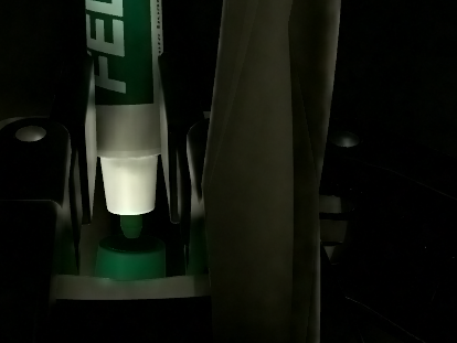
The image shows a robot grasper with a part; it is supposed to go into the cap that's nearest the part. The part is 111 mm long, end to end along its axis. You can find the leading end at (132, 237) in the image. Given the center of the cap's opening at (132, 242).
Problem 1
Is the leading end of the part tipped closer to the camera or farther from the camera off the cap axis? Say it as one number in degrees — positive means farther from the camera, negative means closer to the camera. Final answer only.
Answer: 1.1

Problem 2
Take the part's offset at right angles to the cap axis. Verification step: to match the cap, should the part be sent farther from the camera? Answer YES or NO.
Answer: YES

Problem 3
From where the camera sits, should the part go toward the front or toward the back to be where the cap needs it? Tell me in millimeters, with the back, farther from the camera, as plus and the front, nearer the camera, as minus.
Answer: +2 mm

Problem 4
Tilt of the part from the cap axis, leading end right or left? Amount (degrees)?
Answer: 4.6° right

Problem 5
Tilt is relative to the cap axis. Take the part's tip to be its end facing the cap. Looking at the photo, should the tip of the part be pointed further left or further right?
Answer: It should be pointed further left.

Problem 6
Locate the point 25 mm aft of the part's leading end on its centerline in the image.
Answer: (128, 134)

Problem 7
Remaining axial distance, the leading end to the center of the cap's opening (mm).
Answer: 2 mm

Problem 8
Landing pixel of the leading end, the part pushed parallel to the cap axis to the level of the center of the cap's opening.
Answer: (131, 245)

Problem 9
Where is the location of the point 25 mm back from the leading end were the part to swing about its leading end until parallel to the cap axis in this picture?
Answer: (136, 134)
